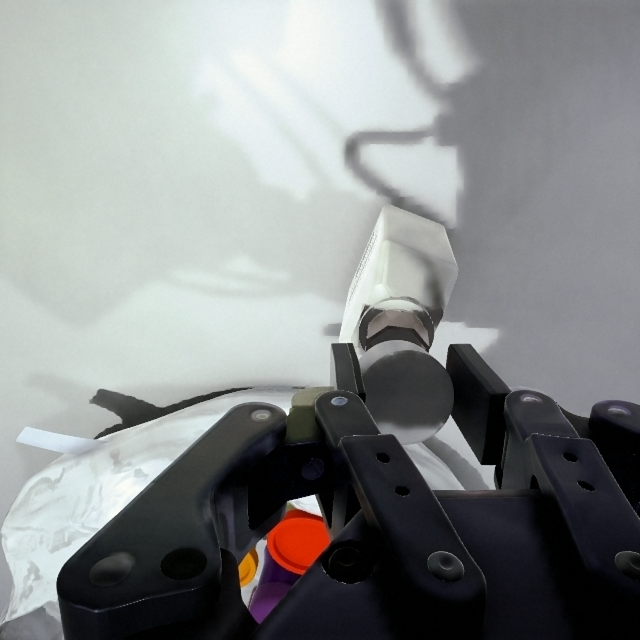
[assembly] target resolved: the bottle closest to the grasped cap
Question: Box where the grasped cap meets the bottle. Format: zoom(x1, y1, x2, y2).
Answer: zoom(340, 260, 520, 440)
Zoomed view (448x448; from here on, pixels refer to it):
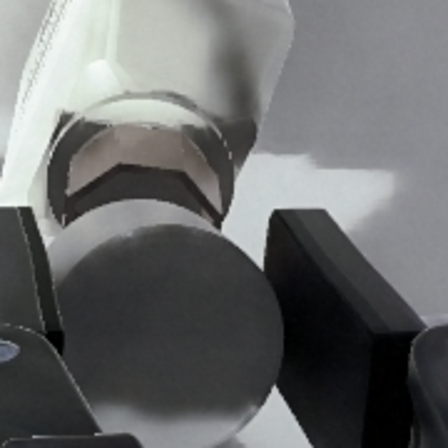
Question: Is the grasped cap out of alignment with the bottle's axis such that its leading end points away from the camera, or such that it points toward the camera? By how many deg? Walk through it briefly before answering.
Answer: Leading end at (138, 309)
10 mm back along its center line: (152, 328)
If it were straight, that would be at (138, 351)
The difference has a component of 20.4 px toward the camera
At about 6.57 px/mm, that's 20.4 / 6.57 = 3.1 mm
Its back end leans asin(3.1 / 10) = 18° that way, so its leading end points away from the camera
So: away, 18°
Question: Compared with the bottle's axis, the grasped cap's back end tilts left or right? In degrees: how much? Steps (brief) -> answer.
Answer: Leading end at (138, 309)
10 mm back along its center line: (152, 328)
If it were straight, that would be at (138, 351)
The difference has a component of 14.4 px right
At about 7.91 px/mm, that's 14.4 / 7.91 = 1.8 mm
Its back end leans asin(1.8 / 10) = 10° that way, so its leading end points left
So: right, 10°
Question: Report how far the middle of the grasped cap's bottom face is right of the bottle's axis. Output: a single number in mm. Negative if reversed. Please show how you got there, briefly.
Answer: Leading end at (138, 309), bottle at (140, 236)
Gap along the axis ≈ 20.6 mm
Pushed straight on, it lands at (137, 235)
Its miss has a component of 2.6 px left
Scale that way ≈ 6.74 px/mm
Offset = 2.6 / 6.74 = 0.4 mm
So: -0.4
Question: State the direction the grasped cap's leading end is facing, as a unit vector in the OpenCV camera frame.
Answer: [-0.04, -0.12, 0.99]
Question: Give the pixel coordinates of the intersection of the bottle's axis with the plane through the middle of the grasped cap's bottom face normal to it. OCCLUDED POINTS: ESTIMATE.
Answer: (141, 311)
